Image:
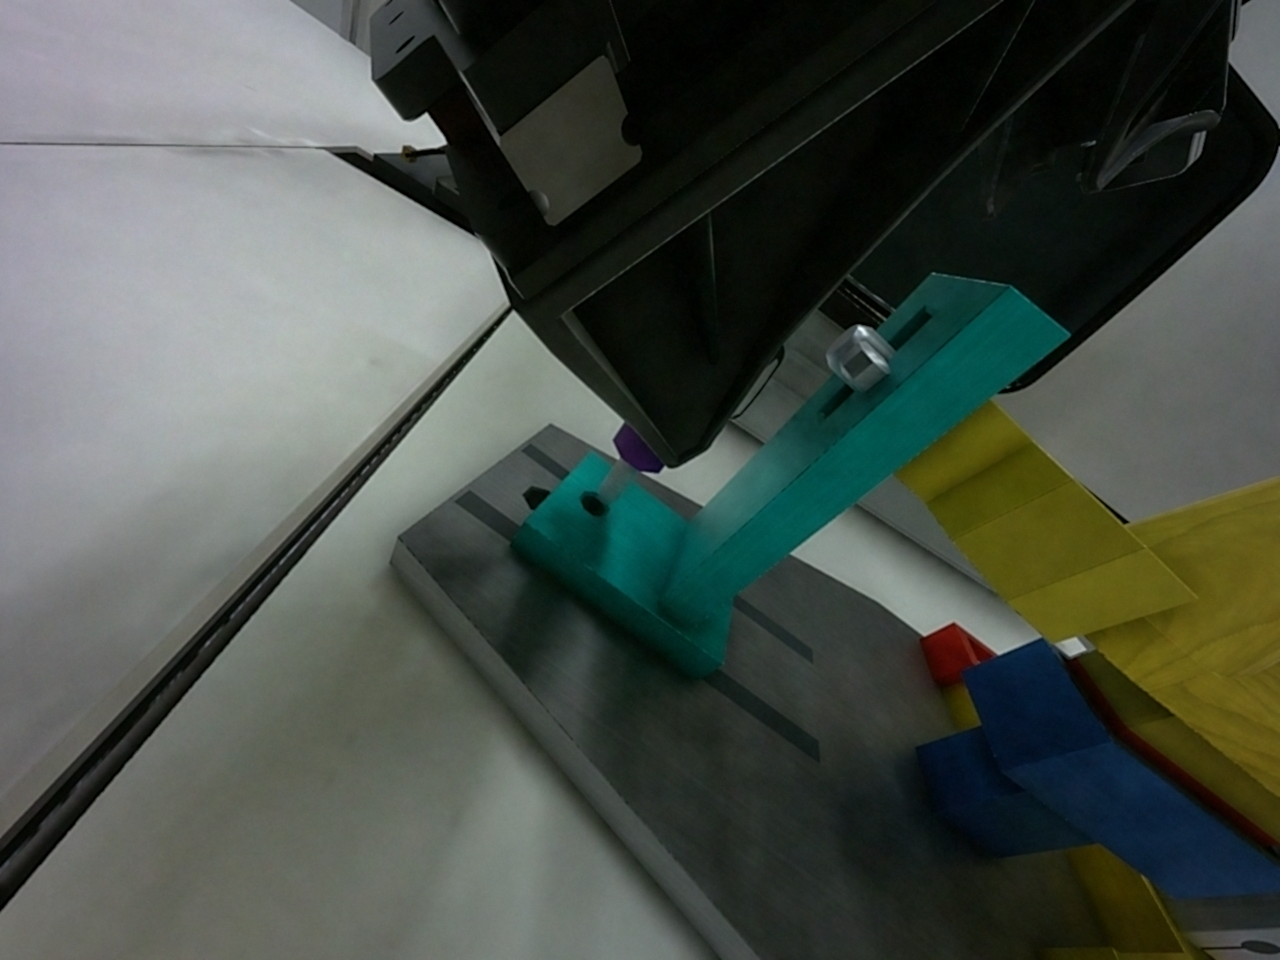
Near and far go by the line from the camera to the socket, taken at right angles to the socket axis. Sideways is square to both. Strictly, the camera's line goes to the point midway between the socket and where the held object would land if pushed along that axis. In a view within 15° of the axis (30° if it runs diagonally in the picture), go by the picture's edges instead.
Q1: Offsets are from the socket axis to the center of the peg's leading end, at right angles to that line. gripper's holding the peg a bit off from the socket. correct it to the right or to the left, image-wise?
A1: to the left

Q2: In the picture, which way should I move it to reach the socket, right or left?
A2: left
